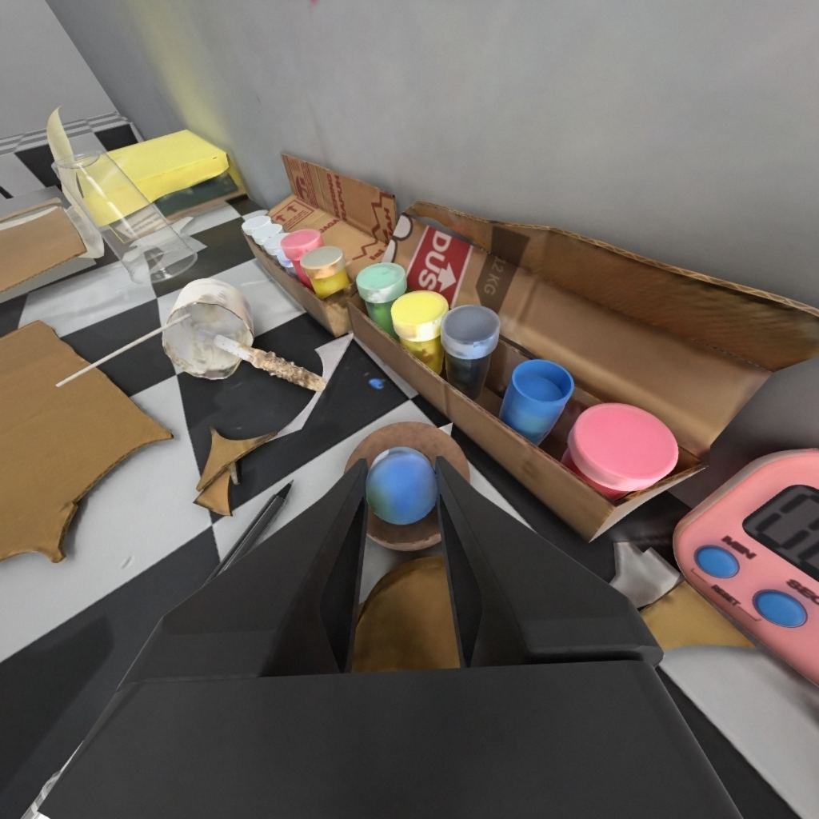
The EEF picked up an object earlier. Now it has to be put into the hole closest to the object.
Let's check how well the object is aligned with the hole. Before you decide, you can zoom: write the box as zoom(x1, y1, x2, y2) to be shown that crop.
zoom(280, 400, 470, 590)
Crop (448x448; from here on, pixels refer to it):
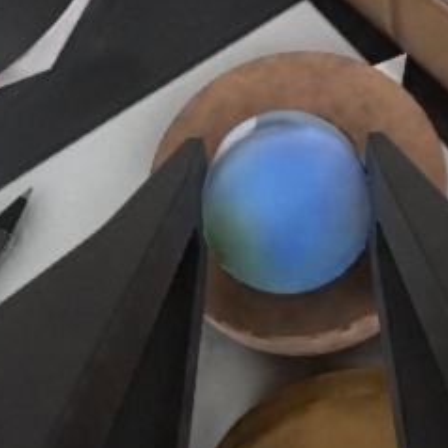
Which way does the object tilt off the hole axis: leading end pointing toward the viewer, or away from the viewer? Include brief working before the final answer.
Leading end at (285, 188)
10 mm back along its center line: (287, 206)
If it were straight, that would be at (277, 166)
The difference has a component of 35.8 px toward the viewer
At about 5.63 px/mm, that's 35.8 / 5.63 = 6.4 mm
Its top leans asin(6.4 / 10) = 40° that way, so its leading end points away from the viewer
Final answer: away
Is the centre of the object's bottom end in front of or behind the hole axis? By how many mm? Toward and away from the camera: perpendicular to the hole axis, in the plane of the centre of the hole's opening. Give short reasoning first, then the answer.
Leading end at (285, 188), hole at (294, 176)
Gap along the axis ≈ 14.0 mm
Pushed straight in, it lands at (294, 215)
Its miss has a component of 36.9 px toward the viewer
Scale that way ≈ 4.74 px/mm
Offset = 36.9 / 4.74 = 7.8 mm
Final answer: in front, 7.8 mm
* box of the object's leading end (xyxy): [205, 109, 364, 266]
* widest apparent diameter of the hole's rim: 144 px
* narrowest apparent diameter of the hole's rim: 134 px
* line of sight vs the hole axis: 24°
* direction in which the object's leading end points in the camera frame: [-0.06, -0.05, 1.00]
